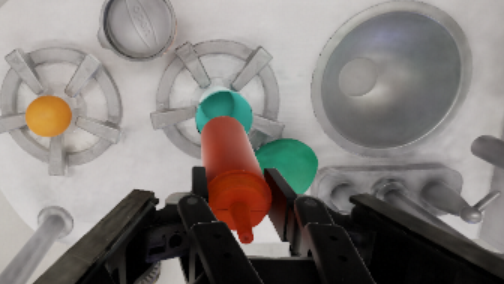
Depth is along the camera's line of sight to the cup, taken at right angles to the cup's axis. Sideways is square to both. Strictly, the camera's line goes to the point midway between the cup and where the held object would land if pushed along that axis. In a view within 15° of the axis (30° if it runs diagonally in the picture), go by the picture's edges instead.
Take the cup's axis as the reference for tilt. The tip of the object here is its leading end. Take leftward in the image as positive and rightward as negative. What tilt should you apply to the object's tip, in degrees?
3°

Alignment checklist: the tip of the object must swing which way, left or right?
left

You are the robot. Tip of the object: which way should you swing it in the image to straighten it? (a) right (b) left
b

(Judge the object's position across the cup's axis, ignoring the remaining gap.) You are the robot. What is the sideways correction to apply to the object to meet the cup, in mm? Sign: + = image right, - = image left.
+6 mm

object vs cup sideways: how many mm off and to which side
6 mm, left

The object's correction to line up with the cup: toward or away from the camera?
Toward

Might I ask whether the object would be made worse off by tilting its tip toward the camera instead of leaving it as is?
Yes

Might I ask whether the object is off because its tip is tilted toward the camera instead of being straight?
Yes
